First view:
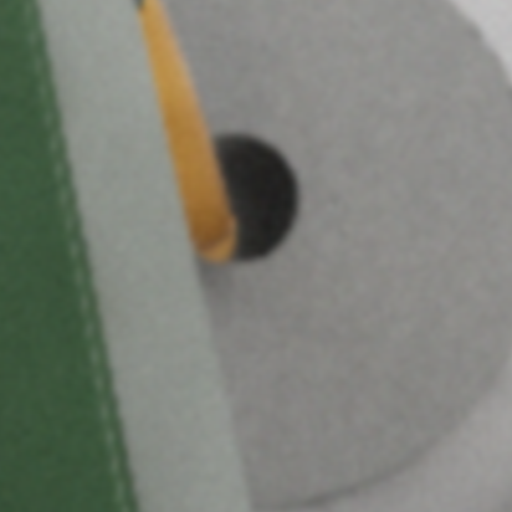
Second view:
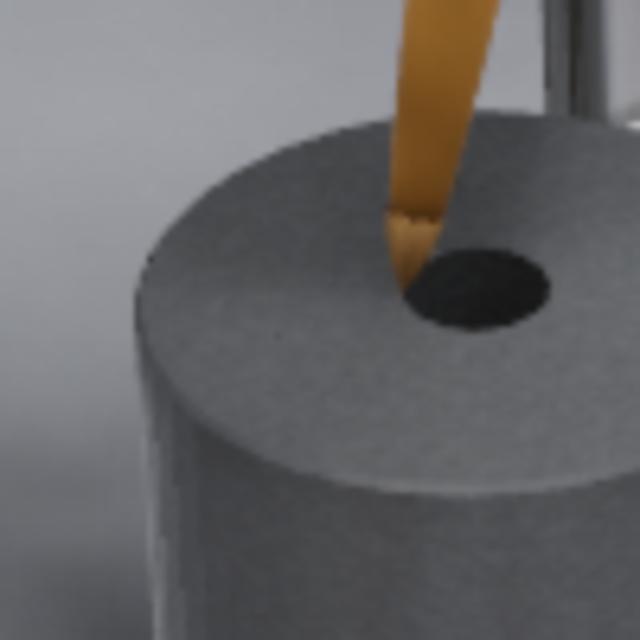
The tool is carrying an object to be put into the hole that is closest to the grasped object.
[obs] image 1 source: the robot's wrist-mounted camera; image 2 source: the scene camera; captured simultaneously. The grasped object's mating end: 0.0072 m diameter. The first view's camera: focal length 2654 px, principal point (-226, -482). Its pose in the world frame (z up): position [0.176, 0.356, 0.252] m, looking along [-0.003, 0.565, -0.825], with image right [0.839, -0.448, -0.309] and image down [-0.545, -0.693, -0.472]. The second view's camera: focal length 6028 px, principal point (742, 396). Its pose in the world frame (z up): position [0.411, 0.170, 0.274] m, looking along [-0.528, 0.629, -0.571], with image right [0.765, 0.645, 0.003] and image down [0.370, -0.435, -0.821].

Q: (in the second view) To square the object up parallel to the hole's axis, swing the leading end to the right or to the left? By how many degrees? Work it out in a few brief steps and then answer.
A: Leading end at (402, 291)
10 mm back along its center line: (424, 163)
If it were straight, that would be at (398, 167)
The difference has a component of 26.4 px to the right
At about 14.87 px/mm, that's 26.4 / 14.87 = 1.8 mm
Its upper end leans asin(1.8 / 10) = 10° that way, so its leading end points to the left
Answer: 10 degrees right

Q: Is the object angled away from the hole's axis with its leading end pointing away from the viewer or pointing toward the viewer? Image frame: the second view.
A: toward
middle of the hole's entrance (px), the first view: (233, 197)
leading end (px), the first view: (224, 261)
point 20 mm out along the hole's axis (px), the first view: (187, 125)
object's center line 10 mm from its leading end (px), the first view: (197, 203)
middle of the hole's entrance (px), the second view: (476, 289)
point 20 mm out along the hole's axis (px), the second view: (469, 39)
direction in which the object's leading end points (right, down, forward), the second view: [-0.18, 0.86, 0.48]
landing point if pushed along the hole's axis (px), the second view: (402, 295)
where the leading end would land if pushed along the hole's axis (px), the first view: (225, 262)

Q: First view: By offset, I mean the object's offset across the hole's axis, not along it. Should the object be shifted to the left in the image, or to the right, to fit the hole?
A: It should be shifted to the right.
